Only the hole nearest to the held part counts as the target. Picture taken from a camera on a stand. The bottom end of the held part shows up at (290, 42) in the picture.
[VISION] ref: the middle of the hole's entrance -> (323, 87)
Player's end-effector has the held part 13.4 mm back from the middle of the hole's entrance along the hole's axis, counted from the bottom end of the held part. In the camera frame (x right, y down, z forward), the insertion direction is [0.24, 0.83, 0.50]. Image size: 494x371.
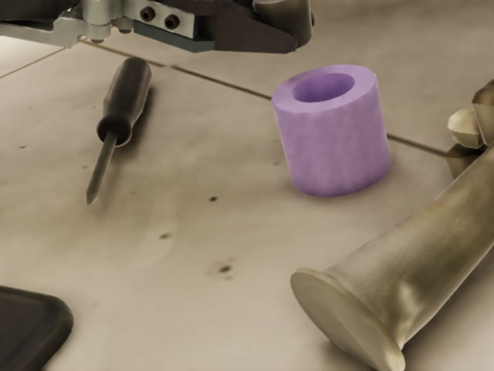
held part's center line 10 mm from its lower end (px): (284, 17)
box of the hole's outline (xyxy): [291, 73, 355, 102]
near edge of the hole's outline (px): (326, 100)
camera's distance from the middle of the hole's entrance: 26.5 cm
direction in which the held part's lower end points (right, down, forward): [0.24, 0.83, 0.50]
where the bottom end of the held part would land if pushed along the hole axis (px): (297, 75)

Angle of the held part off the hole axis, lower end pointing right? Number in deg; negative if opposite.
0

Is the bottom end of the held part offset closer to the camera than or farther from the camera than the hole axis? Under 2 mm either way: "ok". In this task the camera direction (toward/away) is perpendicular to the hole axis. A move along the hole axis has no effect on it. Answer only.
farther

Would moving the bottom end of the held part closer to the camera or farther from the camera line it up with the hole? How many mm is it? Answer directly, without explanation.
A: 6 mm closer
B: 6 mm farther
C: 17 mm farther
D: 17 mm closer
D
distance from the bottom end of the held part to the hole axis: 18 mm
